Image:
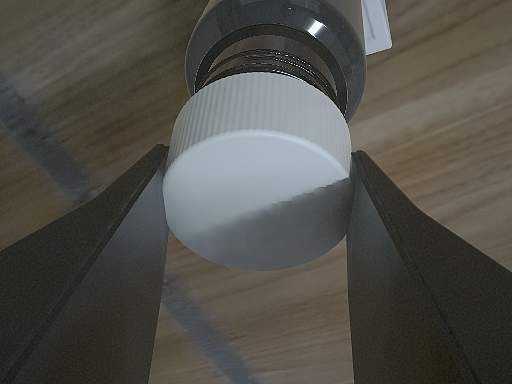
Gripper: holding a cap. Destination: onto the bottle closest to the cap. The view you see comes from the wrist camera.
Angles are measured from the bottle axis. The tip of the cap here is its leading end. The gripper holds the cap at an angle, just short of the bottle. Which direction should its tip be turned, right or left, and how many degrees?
Right, 5 degrees
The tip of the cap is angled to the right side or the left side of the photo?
It is angled to the left side.
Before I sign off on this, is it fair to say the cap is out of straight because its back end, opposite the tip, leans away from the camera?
Yes
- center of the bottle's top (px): [261, 137]
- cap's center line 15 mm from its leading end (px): [258, 197]
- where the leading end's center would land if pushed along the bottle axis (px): [263, 136]
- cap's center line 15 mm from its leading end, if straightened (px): [252, 190]
